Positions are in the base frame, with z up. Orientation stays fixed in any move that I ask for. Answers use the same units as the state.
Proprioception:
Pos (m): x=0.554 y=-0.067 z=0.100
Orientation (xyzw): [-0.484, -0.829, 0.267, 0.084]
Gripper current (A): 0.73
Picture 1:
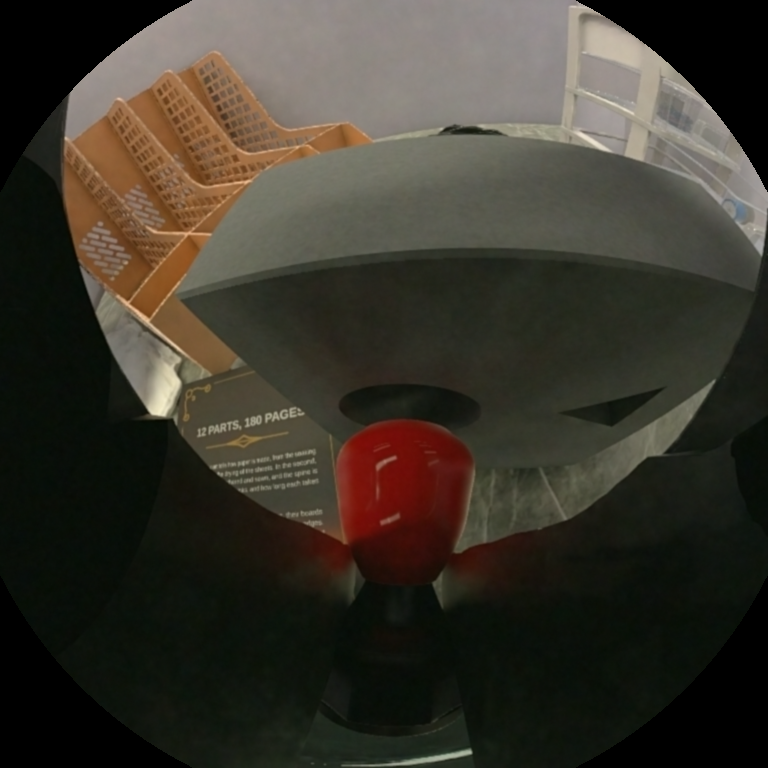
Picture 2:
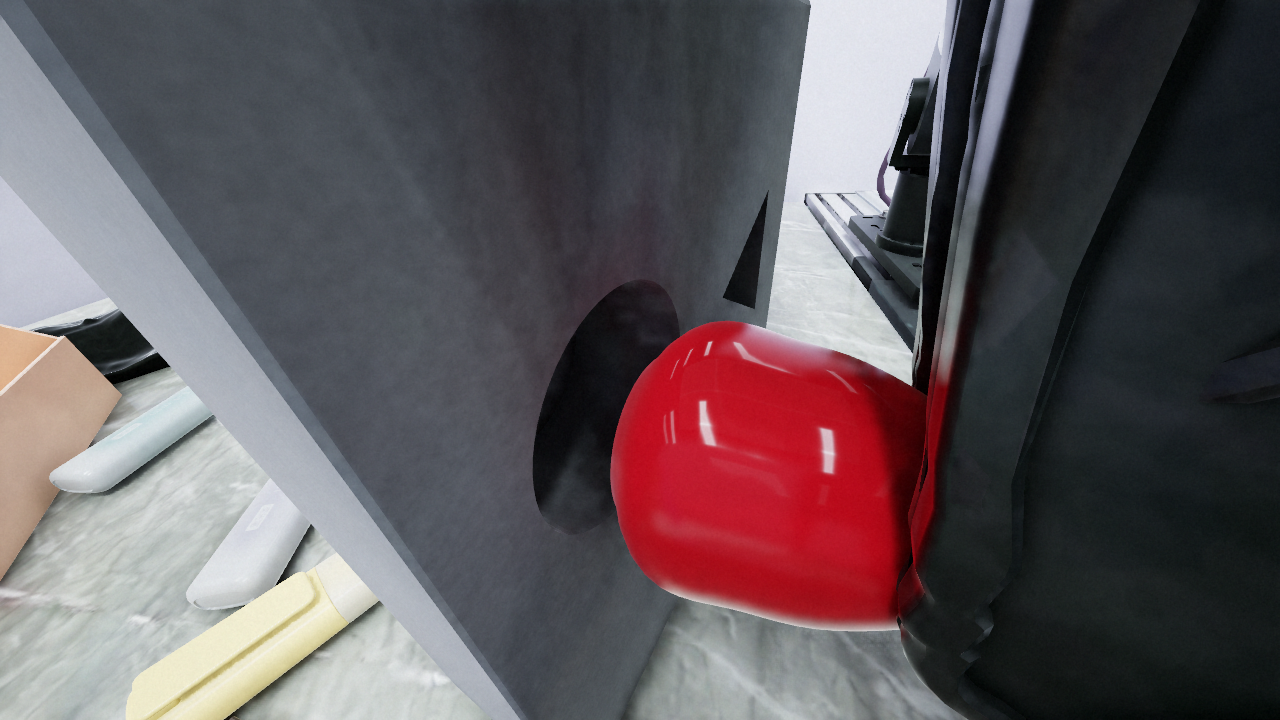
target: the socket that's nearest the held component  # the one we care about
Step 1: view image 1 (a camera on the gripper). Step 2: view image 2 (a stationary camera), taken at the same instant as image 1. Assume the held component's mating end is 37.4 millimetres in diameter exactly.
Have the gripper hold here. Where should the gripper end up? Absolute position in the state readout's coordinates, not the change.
x=0.554 y=-0.067 z=0.100
